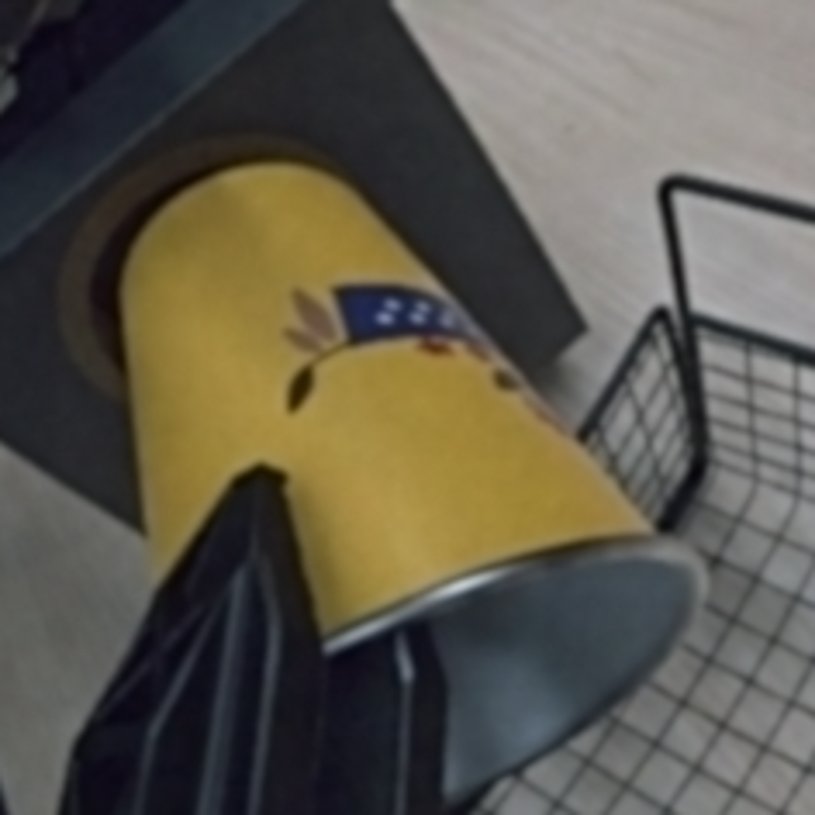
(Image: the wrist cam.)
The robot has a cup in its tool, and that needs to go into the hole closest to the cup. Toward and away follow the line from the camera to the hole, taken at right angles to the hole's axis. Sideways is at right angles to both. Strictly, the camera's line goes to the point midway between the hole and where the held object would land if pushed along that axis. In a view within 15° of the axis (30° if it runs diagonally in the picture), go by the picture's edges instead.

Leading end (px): [250, 273]
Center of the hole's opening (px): [223, 287]
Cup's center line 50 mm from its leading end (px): [322, 433]
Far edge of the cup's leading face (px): [295, 350]
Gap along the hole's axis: 7 mm
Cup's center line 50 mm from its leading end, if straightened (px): [339, 417]
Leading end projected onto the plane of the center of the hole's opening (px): [240, 256]

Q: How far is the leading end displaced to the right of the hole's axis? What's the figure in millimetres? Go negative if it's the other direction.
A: 7

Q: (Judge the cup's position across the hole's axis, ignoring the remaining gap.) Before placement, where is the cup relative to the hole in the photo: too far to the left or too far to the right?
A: It's too far to the right.

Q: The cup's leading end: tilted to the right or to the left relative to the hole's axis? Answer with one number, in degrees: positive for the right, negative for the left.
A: 5

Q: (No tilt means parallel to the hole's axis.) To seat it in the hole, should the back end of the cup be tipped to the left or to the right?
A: right

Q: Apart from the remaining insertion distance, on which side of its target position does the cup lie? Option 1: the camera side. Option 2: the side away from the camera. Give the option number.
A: 1

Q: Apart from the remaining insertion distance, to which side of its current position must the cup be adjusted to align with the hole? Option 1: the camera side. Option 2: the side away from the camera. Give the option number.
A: 2

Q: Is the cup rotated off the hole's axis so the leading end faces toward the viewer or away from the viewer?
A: Toward
